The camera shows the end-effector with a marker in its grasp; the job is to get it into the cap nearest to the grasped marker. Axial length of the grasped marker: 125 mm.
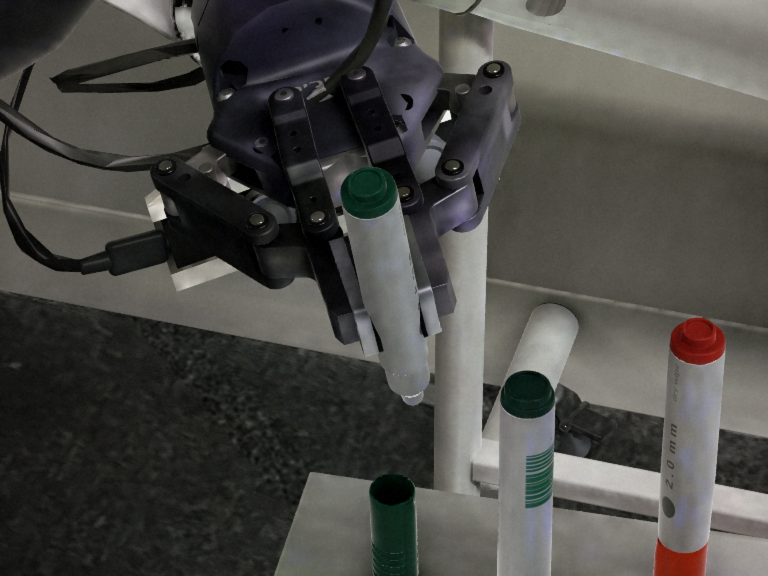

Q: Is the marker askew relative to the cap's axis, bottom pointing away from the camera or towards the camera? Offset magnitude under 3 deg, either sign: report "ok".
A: Away

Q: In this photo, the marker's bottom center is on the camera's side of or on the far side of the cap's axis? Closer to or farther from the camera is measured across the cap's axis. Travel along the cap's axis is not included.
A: Far side

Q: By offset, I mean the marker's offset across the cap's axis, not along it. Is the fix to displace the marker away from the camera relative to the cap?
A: No

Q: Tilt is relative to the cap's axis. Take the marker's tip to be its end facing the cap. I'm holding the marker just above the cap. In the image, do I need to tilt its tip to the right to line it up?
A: No

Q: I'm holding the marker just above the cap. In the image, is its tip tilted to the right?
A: Yes
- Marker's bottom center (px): (414, 403)
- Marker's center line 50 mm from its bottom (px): (396, 321)
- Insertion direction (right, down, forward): [0.01, 0.75, 0.66]
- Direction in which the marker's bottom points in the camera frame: [0.12, 0.56, 0.82]
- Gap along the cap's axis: 35.6 mm
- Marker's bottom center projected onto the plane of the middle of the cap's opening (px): (414, 477)
